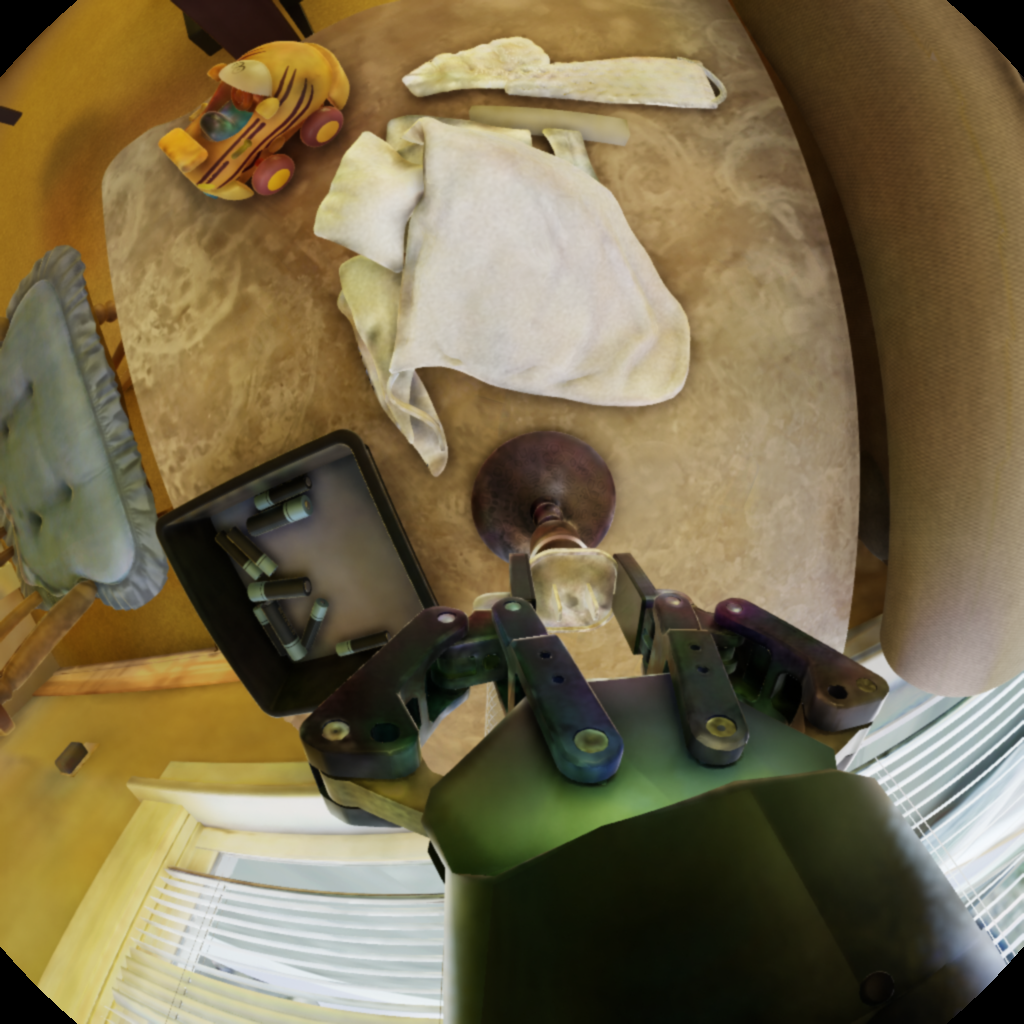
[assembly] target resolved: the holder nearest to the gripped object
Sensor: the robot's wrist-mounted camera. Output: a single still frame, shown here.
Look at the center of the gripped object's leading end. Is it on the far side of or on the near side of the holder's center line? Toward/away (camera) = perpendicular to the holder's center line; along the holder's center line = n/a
Near side
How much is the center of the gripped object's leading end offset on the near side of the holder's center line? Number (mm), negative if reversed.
9.5
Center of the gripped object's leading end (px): (569,589)
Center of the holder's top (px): (560,564)
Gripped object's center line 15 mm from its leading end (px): (576,610)
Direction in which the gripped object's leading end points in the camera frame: [-0.04, -0.32, 0.95]
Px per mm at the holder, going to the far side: 1.9
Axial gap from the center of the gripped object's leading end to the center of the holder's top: 42.2 mm
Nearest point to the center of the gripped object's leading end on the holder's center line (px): (572,611)
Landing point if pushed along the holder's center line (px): (557,545)
